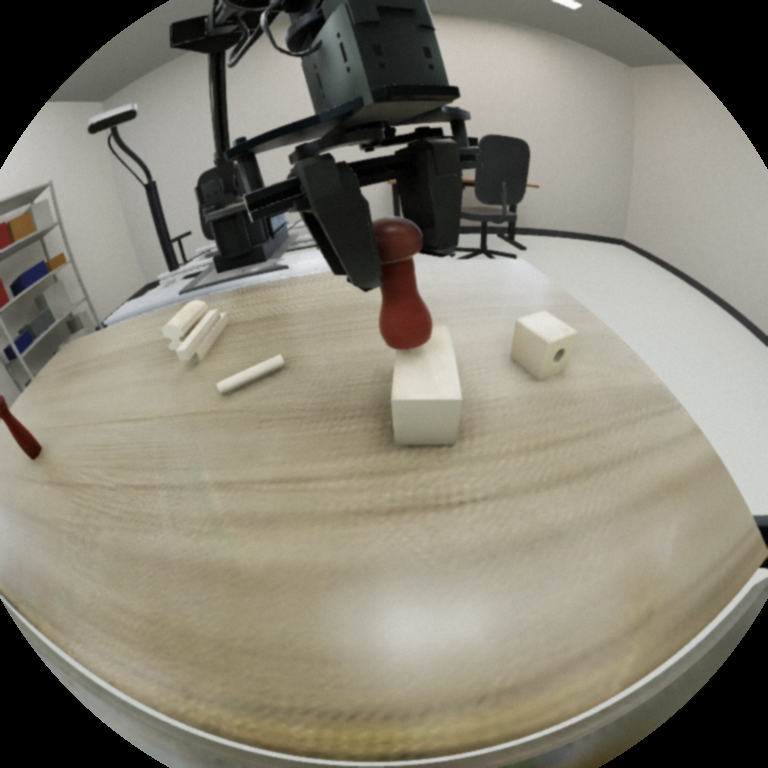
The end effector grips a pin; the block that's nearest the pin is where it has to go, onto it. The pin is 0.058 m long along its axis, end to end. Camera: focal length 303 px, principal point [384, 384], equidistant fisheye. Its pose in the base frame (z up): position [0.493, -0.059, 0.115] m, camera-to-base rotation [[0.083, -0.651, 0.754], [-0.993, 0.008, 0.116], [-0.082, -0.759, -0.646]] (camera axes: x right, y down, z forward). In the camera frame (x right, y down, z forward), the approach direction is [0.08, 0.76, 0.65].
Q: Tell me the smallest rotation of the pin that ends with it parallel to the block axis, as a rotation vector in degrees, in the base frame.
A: [7, -1, 0]
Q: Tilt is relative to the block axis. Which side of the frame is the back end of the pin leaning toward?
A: Left
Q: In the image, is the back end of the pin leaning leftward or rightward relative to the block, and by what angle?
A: Leftward, 6.8°
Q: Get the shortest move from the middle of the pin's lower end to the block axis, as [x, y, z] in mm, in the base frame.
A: [-5.4, -8.0, 0.0]
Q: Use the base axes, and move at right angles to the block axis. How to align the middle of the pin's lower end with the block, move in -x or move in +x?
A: -x
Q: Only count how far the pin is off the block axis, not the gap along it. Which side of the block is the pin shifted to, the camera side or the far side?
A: The far side, 5.5 mm.
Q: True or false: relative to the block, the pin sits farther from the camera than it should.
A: True
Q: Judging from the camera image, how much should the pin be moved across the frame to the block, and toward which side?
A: 8.0 mm toward the right
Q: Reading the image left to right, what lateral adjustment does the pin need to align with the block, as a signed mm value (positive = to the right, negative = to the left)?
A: +8.0 mm
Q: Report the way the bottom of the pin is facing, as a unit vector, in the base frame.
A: [-0.03, -0.12, -0.99]
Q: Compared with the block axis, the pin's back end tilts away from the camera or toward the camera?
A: away
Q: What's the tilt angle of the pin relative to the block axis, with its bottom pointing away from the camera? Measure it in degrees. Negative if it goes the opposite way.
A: -1.5
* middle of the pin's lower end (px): [408, 337]
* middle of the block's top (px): [425, 356]
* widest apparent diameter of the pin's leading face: 48 px
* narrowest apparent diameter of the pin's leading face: 24 px
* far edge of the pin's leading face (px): [408, 325]
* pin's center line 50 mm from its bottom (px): [388, 235]
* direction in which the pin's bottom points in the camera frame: [0.20, 0.77, 0.61]
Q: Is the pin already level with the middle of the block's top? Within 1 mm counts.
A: no
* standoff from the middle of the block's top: 7.5 mm
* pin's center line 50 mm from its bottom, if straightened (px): [402, 234]
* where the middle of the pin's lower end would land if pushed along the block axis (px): [408, 350]
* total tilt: 7.0 degrees
